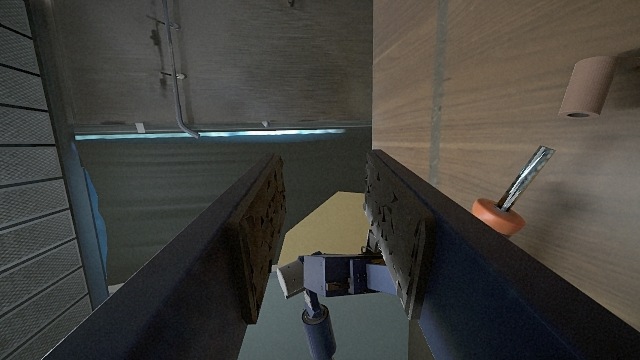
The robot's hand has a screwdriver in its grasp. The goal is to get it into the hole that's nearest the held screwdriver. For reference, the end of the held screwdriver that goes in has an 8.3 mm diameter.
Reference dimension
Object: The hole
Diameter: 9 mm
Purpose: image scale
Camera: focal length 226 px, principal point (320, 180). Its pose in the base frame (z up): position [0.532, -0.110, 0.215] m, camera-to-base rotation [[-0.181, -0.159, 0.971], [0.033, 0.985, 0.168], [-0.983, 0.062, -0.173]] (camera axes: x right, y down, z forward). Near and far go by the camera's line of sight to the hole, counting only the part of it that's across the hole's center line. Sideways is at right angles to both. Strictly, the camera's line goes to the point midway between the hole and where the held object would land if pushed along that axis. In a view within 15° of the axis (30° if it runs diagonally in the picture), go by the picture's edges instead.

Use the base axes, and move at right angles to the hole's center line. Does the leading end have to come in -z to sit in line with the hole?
yes
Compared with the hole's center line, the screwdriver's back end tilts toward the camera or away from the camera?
away
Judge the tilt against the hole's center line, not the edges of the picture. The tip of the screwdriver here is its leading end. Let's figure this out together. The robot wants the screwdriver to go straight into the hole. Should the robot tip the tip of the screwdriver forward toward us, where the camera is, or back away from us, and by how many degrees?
Back away from us, 11.9 degrees.
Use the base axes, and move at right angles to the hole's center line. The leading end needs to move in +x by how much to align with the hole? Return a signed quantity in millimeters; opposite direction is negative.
-5.8
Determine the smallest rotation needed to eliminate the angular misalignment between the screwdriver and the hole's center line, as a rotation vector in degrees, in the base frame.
[1, -5, 19]
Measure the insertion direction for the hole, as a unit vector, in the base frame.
[0.00, -0.97, -0.26]
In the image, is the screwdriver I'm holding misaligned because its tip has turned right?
Yes
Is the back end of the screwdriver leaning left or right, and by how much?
Left, 15.7°
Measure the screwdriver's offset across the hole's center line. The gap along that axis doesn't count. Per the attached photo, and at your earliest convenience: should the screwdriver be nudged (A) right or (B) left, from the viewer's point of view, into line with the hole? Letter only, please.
A
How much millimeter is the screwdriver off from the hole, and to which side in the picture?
7.9 mm to the left
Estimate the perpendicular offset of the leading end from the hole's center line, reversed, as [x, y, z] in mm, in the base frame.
[-5.8, 1.4, -5.4]
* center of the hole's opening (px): (577, 115)
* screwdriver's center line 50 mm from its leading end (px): (500, 210)
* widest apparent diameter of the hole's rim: 22 px
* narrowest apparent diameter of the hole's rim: 4 px
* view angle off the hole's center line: 74.6°
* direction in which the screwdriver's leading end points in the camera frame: [0.26, -0.86, -0.44]
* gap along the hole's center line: 21.4 mm
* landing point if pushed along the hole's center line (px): (559, 114)
